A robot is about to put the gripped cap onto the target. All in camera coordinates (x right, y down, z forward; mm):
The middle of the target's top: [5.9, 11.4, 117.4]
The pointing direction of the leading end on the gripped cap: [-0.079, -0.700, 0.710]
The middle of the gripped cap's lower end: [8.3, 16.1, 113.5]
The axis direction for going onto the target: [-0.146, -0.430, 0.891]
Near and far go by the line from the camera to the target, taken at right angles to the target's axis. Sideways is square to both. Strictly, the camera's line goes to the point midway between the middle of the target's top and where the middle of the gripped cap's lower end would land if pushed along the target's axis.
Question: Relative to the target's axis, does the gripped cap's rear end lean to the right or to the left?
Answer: Left

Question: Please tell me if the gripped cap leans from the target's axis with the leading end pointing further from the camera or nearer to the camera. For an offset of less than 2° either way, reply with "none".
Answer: Nearer

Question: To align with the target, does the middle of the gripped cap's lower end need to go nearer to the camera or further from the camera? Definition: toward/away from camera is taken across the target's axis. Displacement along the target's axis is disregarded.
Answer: Nearer

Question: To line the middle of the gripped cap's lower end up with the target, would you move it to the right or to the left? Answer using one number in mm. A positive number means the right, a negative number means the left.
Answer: -1
